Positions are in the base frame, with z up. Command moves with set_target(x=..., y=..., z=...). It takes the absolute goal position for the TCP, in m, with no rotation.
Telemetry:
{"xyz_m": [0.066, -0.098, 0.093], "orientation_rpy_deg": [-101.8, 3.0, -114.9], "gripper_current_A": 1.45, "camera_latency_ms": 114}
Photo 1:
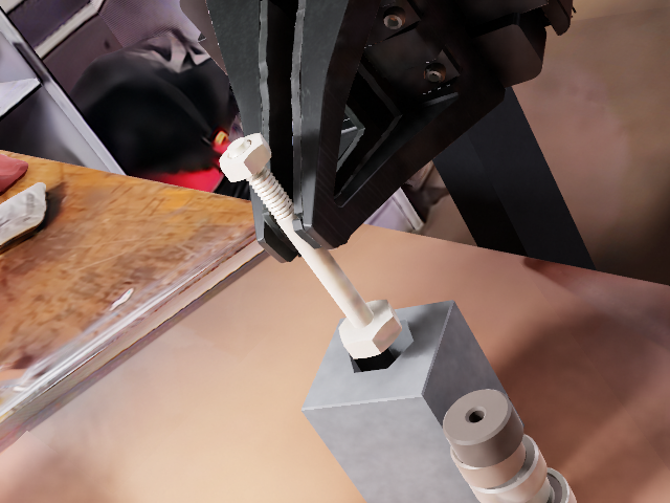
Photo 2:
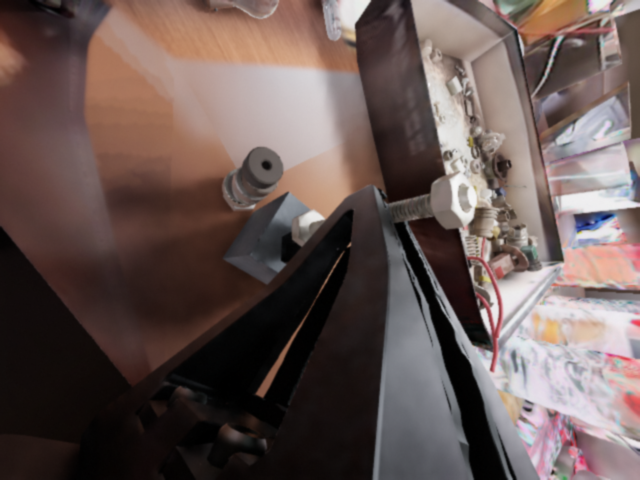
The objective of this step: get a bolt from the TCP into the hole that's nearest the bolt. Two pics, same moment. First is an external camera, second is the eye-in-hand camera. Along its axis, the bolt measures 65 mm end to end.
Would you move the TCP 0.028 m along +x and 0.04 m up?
set_target(x=0.094, y=-0.098, z=0.133)
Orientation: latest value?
[-101.8, 3.0, -114.9]
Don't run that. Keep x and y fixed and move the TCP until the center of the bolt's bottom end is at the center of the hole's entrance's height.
set_target(x=0.066, y=-0.098, z=0.085)
